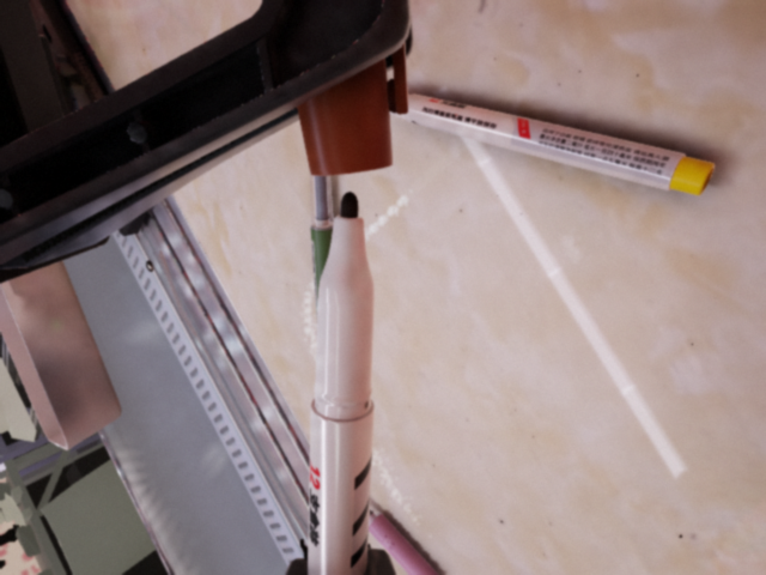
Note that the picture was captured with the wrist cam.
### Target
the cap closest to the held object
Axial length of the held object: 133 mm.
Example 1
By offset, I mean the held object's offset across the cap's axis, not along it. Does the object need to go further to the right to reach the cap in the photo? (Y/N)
Y
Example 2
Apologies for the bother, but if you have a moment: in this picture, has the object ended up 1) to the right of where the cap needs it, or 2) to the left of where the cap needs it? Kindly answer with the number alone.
2
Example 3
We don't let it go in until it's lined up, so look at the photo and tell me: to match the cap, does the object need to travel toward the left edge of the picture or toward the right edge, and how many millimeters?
Toward the right edge, 0.6 mm
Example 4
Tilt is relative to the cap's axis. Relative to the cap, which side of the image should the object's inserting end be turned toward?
Left
